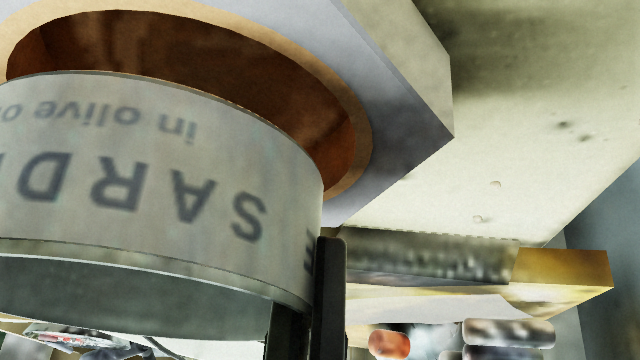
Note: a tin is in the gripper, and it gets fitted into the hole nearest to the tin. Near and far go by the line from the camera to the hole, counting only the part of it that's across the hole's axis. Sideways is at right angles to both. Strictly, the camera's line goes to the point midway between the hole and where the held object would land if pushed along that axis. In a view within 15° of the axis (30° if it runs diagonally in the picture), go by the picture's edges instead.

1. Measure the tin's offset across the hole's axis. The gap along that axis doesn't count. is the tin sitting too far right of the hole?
no
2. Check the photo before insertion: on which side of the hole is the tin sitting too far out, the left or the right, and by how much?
The left, 5 mm
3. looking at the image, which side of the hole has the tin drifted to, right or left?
left
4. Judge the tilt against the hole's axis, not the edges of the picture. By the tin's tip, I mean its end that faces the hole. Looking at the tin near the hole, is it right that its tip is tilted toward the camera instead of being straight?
Yes
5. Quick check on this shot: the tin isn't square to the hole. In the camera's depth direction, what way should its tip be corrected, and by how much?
Away from the camera, 2°
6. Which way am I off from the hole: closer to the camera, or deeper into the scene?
Deeper into the scene.
